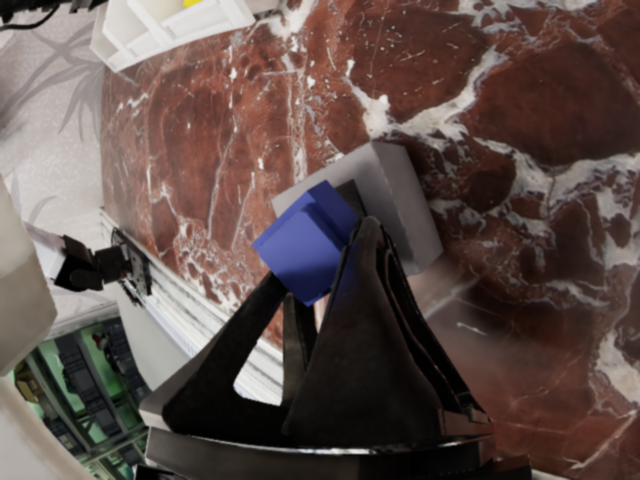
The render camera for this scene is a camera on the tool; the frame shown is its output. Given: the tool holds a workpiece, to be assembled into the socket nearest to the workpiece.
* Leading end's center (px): [325, 234]
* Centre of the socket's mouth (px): [335, 233]
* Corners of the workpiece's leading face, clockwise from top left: [274, 227], [326, 178], [381, 242], [324, 282]
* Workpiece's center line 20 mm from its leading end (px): [306, 255]
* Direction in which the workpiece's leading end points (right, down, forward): [0.34, -0.37, 0.86]
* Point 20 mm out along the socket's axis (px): [306, 244]
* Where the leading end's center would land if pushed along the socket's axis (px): [339, 229]
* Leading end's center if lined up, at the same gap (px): [320, 238]

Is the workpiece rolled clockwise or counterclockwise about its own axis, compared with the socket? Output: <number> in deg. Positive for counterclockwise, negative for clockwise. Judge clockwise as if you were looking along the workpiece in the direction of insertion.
14.6

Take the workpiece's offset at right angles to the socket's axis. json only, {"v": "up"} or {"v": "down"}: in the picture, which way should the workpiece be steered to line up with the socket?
{"v": "down"}

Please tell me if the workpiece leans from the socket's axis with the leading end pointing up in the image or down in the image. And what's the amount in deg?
Up, 13.8°

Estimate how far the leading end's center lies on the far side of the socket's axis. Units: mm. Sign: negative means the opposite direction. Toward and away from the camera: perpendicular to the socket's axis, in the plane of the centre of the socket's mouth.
-2.8

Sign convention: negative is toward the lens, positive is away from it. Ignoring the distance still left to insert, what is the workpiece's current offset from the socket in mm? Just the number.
-2.8

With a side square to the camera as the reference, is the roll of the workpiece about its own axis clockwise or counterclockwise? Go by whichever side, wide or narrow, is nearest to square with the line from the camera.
Clockwise

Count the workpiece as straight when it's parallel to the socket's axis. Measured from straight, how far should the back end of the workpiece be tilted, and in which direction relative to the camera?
13.6°, away from the camera

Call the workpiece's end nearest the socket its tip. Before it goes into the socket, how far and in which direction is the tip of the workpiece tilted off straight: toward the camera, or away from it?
13.6° away from the camera
